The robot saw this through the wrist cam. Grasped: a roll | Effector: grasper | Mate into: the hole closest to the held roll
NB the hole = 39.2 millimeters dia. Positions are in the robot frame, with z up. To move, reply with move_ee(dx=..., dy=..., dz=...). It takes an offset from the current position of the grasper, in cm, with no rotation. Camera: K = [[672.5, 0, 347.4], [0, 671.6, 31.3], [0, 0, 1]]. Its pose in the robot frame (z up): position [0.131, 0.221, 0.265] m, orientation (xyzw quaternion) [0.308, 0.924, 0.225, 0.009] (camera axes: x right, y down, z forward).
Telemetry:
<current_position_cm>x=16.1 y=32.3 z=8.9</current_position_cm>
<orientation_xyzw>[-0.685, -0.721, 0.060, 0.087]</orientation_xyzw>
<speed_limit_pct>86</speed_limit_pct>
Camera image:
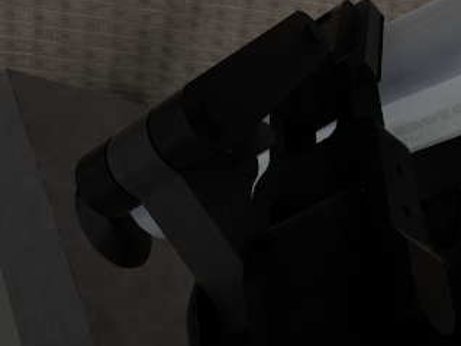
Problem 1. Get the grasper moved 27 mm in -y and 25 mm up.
move_ee(dx=0.0, dy=-2.7, dz=2.5)
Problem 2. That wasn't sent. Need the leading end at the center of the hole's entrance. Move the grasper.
move_ee(dx=1.8, dy=-0.6, dz=0.8)
